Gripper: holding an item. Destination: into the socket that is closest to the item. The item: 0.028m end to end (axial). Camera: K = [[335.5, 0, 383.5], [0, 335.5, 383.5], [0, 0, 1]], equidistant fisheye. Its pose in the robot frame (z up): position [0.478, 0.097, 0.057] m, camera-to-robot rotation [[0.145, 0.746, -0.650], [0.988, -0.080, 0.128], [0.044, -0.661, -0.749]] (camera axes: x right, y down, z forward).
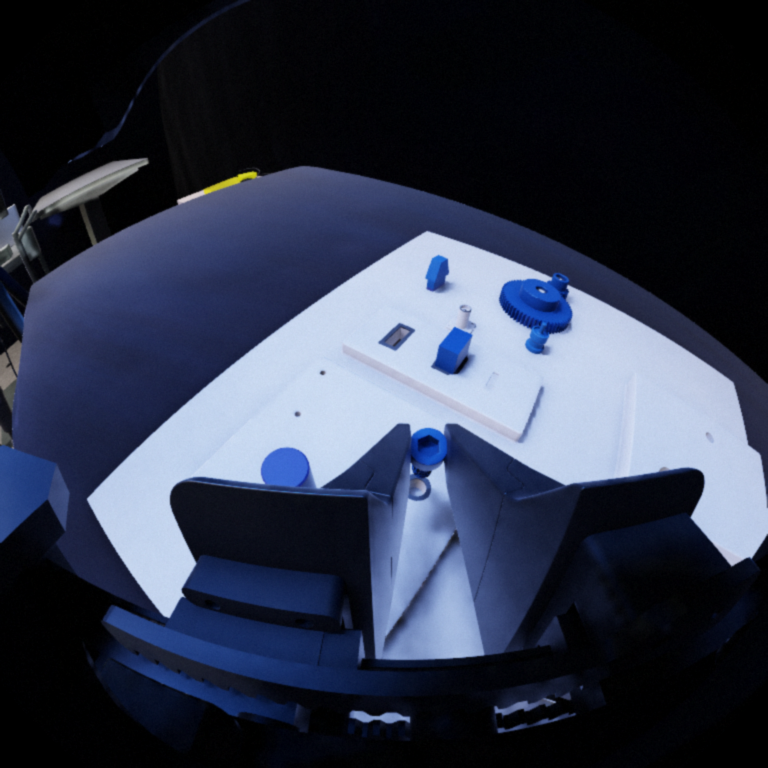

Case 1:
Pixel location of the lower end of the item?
(422, 468)
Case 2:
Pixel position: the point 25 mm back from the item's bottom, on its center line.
(427, 449)
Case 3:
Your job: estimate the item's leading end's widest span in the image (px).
21 px
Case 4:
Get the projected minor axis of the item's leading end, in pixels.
20 px
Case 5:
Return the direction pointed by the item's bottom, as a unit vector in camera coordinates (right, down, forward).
[0.03, 0.48, 0.88]
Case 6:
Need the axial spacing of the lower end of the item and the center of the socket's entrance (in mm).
18 mm
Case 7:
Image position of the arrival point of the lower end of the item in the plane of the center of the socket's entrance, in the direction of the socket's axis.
(416, 487)
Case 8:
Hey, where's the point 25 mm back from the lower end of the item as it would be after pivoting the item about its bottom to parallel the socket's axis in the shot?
(432, 433)
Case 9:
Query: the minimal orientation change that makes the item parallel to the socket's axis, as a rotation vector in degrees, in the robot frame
[-6, -12, 0]
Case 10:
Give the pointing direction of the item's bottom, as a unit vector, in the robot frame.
[-0.21, 0.11, -0.97]
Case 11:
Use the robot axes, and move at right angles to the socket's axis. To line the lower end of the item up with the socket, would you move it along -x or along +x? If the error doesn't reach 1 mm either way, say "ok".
ok
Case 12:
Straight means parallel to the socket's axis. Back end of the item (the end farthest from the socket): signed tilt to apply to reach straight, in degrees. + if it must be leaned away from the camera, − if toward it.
13°
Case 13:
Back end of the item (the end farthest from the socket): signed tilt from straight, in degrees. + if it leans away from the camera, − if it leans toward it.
-13°
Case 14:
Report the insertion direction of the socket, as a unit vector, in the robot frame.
[0.00, 0.00, -1.00]
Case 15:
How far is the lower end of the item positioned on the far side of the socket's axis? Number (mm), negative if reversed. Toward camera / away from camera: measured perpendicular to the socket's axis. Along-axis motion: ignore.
0
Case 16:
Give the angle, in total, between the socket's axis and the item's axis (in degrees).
13°
